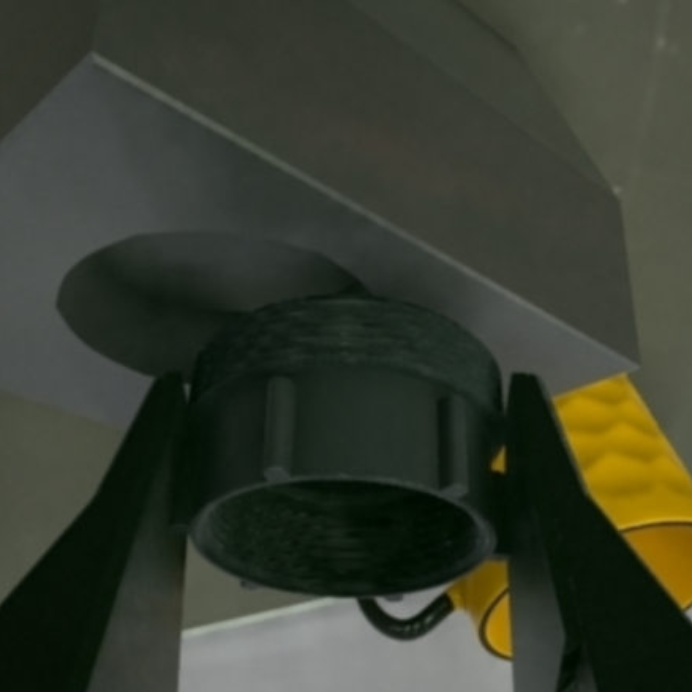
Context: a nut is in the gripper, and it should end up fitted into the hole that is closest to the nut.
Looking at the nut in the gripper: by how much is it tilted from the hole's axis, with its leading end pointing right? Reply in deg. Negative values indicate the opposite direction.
0.8

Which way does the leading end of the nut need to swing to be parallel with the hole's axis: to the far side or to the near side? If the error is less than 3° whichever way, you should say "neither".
near side

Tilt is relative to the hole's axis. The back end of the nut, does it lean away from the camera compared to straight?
No

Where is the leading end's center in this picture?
x=345, y=382

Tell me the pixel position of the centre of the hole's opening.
x=221, y=321

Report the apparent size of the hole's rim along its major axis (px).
328 px

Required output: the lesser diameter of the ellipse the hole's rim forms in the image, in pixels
156 px

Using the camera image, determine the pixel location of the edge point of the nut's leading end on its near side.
x=360, y=290

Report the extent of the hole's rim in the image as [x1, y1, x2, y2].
[55, 231, 381, 388]

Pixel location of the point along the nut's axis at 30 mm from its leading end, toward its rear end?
x=341, y=533

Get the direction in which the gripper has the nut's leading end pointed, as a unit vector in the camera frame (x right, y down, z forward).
[0.03, -0.83, 0.56]

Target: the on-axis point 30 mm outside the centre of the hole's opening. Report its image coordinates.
x=208, y=469

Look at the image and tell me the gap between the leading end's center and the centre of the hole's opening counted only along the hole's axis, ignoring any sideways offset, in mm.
12.3 mm

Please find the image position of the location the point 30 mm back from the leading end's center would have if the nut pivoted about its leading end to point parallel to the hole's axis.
x=342, y=540
